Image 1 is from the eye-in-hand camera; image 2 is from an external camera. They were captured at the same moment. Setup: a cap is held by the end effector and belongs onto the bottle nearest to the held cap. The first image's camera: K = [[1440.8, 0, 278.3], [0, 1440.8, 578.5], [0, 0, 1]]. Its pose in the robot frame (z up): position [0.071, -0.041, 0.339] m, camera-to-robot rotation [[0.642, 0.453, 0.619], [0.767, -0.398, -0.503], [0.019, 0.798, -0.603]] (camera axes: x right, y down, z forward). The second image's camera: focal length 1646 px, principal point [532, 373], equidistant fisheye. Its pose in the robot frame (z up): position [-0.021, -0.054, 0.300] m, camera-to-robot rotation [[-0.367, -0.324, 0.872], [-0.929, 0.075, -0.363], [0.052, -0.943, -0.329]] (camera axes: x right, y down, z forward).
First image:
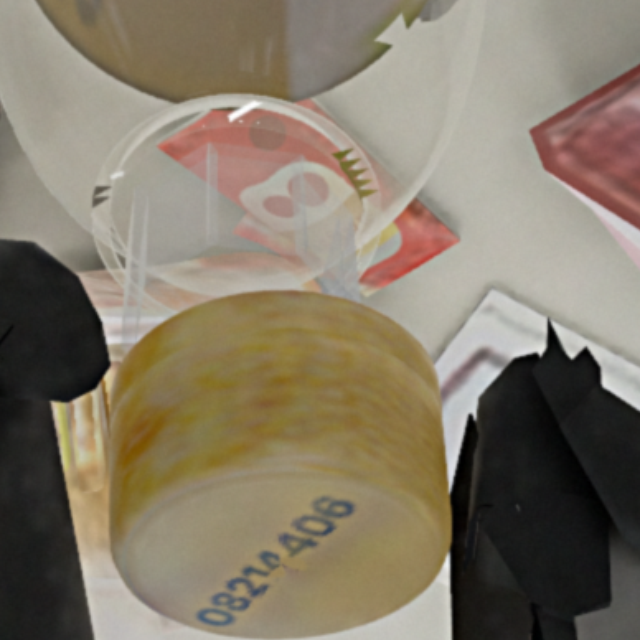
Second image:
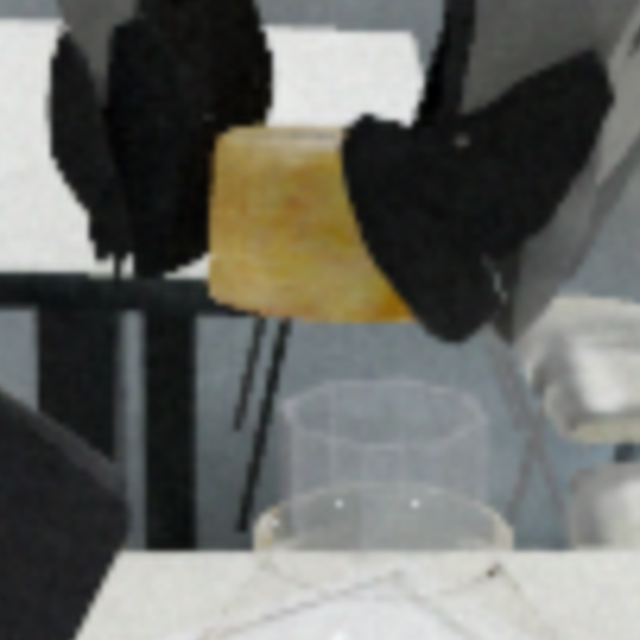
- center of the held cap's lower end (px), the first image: [275, 400]
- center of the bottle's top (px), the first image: [239, 327]
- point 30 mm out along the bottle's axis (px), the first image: [240, 571]
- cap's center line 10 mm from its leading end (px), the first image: [279, 492]
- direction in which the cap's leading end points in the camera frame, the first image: [-0.03, -0.85, 0.52]
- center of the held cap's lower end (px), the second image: [342, 294]
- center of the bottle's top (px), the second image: [383, 411]
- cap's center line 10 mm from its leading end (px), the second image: [346, 203]
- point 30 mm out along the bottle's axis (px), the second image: [391, 148]
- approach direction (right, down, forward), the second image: [-0.05, 0.94, 0.33]
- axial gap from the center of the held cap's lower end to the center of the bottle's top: 14 mm
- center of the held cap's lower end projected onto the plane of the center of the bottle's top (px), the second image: [340, 419]
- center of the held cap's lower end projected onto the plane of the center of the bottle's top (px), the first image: [272, 290]
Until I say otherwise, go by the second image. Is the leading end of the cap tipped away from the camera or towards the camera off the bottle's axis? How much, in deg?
5° towards
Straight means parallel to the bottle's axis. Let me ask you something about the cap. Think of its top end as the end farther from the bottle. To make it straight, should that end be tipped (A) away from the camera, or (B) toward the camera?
B
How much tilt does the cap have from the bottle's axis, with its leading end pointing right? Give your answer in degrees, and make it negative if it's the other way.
-1
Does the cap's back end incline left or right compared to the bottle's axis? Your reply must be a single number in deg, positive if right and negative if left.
1
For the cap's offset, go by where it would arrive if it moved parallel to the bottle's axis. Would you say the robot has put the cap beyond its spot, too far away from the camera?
No
